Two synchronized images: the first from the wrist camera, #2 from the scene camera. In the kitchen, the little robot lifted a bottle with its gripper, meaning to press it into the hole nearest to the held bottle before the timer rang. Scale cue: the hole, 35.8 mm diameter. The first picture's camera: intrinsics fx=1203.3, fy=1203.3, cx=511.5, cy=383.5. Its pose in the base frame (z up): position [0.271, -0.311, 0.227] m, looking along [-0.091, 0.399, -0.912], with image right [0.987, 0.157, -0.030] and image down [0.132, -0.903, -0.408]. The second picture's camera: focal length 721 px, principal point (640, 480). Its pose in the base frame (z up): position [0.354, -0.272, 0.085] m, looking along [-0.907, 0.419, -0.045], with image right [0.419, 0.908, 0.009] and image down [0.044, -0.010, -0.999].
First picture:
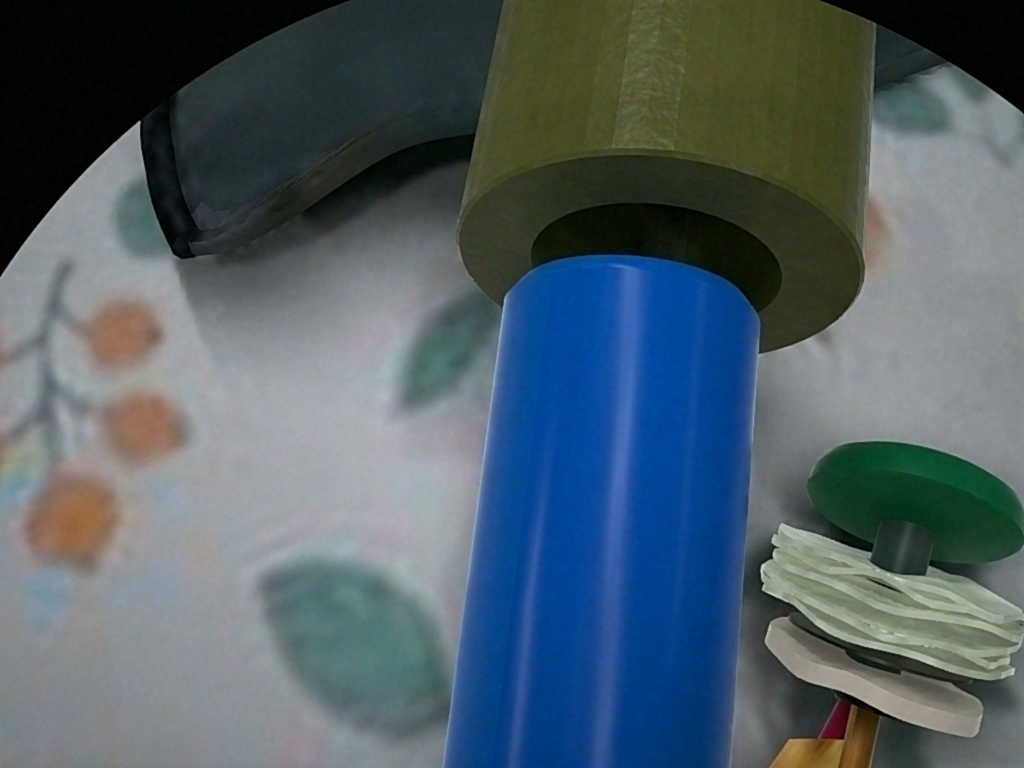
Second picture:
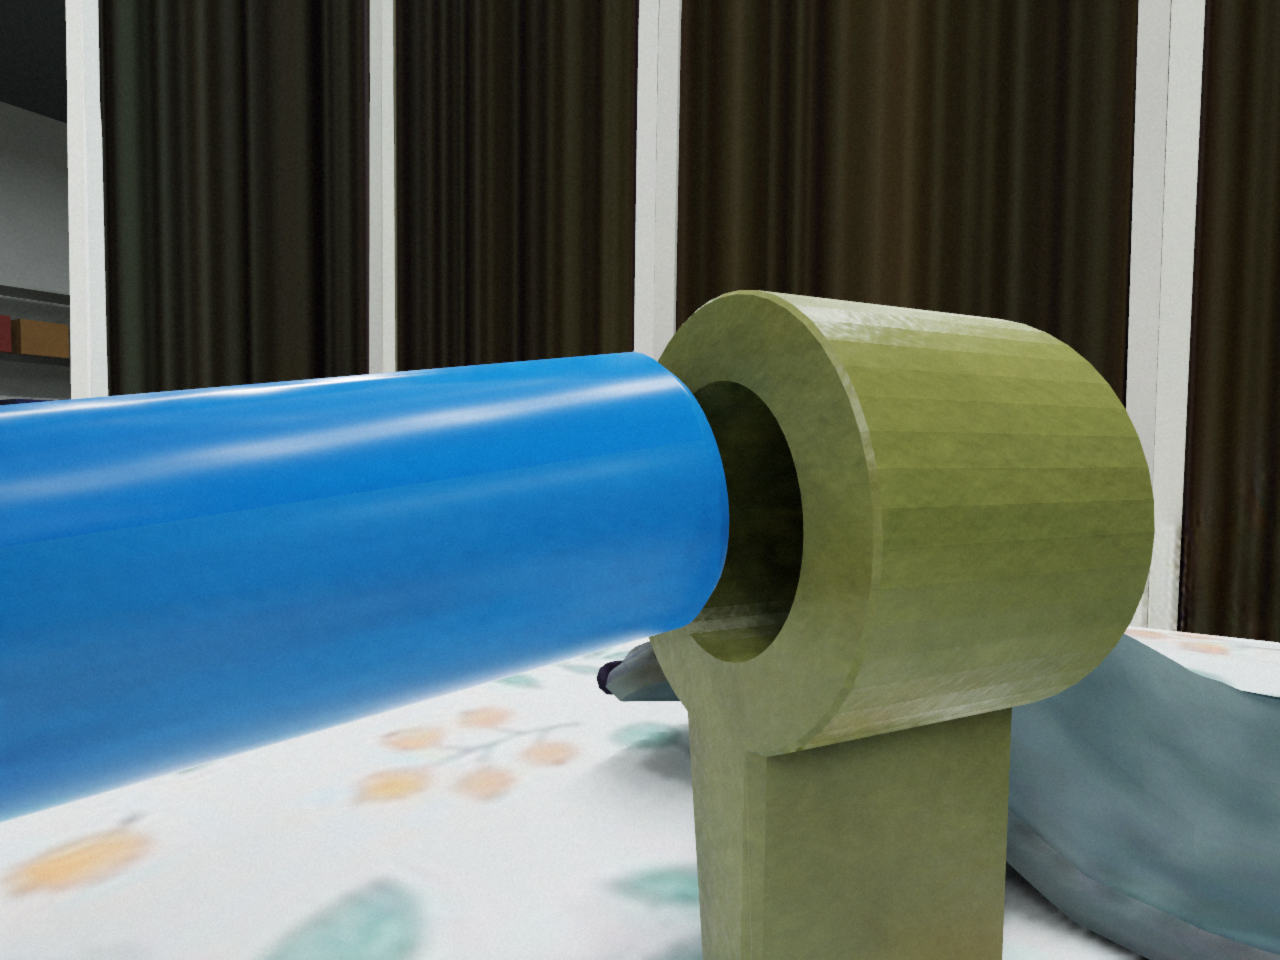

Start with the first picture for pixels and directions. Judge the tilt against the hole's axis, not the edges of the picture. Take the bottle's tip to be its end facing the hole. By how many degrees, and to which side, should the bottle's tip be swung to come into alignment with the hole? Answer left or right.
2 degrees, right

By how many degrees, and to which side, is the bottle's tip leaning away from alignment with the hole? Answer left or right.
2 degrees, left

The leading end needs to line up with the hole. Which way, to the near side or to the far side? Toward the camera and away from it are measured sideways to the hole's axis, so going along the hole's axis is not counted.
far side

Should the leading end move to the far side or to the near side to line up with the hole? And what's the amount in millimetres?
4.1 mm to the far side

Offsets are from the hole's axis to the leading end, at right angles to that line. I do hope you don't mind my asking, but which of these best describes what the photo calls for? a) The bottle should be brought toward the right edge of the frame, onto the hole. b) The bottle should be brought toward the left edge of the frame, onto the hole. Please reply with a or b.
a

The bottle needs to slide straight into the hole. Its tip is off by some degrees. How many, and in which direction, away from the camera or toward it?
8 degrees, toward the camera.

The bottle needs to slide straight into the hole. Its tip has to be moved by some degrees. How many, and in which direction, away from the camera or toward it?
8 degrees, away from the camera.

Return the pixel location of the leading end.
(632, 298)

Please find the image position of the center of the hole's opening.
(654, 272)

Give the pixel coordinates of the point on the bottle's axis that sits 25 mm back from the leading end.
(614, 475)

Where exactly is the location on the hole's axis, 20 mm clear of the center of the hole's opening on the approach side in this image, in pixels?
(638, 399)

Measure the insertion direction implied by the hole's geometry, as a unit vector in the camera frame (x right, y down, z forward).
[0.16, -0.90, 0.40]

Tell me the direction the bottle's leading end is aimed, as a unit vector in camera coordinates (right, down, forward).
[0.12, -0.96, 0.27]

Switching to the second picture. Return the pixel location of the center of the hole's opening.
(716, 520)

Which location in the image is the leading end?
(660, 488)

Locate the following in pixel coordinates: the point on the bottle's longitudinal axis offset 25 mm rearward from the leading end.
(467, 523)

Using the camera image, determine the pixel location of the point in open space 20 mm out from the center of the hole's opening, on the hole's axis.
(569, 525)

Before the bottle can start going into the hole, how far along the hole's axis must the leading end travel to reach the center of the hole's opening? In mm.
6.8 mm

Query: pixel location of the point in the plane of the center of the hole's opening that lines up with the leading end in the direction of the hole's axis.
(706, 487)

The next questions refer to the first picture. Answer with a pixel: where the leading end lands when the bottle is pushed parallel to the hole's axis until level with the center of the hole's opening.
(638, 255)
